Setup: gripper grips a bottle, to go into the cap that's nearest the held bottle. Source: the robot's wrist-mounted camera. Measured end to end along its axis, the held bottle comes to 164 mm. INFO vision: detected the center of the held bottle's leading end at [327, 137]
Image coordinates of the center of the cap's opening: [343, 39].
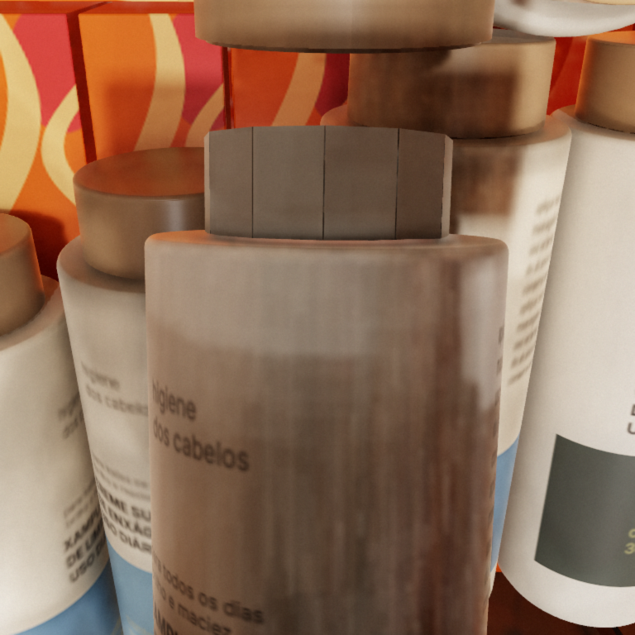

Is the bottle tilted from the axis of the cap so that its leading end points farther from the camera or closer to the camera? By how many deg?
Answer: Farther, 16°
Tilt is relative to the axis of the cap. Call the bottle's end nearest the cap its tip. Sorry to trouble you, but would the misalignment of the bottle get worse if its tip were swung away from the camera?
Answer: Yes
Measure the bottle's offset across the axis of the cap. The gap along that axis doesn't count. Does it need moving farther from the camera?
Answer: Yes.
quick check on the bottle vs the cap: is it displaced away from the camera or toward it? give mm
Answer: toward the camera, 4.4 mm
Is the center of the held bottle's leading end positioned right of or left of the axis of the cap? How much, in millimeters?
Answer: Left, 2.2 mm
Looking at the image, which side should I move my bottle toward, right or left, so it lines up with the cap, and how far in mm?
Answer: Right, 2.2 mm
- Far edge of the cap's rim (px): [342, 29]
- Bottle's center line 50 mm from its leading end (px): [322, 437]
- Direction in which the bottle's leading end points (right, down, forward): [0.02, -0.99, -0.16]
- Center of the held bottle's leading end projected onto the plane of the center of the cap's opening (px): [328, 41]
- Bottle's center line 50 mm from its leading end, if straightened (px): [325, 402]
